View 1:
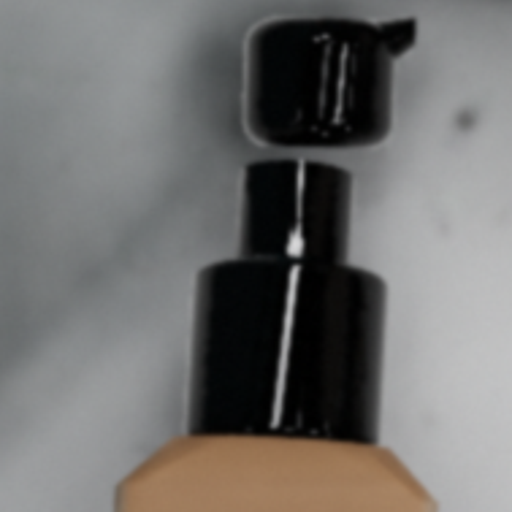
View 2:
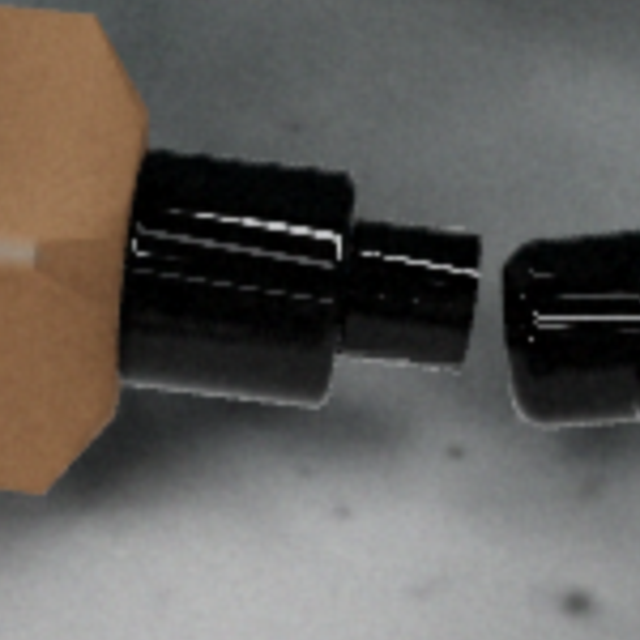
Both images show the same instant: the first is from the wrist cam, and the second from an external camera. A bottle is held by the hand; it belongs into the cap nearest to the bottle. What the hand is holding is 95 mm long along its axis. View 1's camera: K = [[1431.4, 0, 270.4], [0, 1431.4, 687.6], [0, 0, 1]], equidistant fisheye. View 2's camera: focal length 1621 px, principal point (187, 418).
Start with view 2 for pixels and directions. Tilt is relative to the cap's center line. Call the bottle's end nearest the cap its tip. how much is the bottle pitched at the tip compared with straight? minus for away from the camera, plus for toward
-11°

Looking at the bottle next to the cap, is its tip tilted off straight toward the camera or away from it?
Its tip is tilted off away from the camera.

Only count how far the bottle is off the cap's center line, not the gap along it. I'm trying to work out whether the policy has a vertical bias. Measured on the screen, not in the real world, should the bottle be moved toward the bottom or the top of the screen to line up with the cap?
Bottom

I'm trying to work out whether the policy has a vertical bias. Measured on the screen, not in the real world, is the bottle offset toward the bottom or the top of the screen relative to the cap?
Top

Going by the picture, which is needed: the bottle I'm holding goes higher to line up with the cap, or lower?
lower

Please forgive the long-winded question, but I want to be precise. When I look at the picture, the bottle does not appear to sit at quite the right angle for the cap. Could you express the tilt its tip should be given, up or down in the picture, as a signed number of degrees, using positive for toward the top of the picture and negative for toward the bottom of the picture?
+12°

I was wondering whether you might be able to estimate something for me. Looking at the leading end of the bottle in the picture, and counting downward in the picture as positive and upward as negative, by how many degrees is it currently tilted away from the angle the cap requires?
+12°

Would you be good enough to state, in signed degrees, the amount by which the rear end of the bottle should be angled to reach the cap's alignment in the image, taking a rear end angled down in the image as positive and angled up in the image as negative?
+12°
